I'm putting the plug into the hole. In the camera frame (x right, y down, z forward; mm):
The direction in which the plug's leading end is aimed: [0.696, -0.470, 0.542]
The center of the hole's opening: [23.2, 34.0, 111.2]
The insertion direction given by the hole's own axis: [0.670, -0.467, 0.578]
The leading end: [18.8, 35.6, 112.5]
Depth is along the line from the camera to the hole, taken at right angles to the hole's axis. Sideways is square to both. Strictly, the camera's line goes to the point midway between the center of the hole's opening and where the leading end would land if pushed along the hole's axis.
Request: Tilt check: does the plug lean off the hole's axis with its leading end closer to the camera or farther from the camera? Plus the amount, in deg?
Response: closer, 2 deg

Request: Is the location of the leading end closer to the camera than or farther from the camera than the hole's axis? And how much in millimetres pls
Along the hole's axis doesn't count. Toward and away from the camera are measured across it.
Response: farther, 2.9 mm

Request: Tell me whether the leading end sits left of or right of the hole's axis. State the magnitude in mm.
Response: left, 2.5 mm

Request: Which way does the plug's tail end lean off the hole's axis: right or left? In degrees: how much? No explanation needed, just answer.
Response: left, 2 deg
